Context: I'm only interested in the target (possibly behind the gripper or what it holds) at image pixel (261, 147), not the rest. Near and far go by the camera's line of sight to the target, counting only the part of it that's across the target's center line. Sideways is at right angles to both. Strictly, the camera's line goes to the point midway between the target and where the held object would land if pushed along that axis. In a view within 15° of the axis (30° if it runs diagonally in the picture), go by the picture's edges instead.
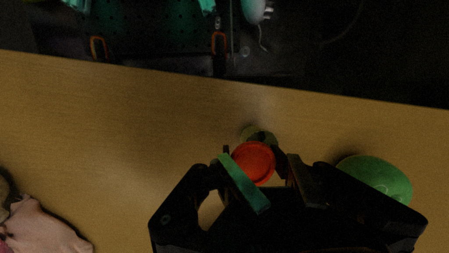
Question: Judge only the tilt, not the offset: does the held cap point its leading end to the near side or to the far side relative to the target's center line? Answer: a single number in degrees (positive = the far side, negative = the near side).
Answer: 3

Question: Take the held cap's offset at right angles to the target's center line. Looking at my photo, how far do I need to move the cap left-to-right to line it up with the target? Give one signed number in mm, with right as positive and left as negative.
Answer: +19 mm

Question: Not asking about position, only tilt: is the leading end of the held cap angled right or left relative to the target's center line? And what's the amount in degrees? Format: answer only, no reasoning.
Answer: left, 2 degrees

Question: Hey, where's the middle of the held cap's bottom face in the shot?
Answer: [251, 163]

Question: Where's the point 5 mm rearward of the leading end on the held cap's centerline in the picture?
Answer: [252, 165]

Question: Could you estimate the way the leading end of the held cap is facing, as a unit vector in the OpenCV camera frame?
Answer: [-0.05, -0.18, 0.98]

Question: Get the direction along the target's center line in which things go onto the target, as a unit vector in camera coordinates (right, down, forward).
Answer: [-0.04, -0.24, 0.97]

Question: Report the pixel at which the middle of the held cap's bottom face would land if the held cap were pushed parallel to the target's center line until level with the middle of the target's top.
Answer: [247, 153]

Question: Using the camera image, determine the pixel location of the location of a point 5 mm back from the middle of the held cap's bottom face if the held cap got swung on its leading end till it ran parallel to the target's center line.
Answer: [252, 165]
